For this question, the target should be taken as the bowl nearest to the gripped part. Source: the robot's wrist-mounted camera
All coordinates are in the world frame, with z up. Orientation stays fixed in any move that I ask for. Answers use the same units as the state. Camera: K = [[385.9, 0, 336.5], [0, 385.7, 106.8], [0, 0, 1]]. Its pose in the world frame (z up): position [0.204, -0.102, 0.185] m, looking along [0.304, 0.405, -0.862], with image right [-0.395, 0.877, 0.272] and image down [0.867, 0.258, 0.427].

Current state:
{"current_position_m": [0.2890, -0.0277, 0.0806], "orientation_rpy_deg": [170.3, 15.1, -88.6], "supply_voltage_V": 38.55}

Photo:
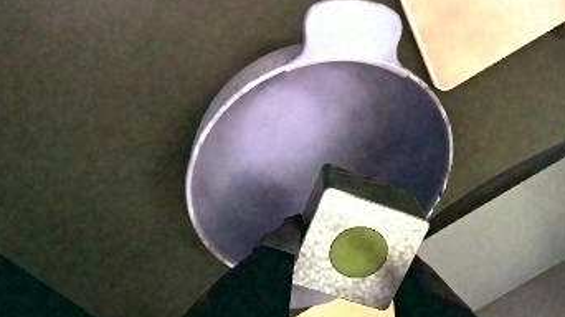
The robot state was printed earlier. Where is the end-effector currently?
[0.2890, -0.0277, 0.0806]
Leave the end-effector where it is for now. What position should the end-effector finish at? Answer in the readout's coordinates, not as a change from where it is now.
[0.2890, -0.0277, 0.0806]
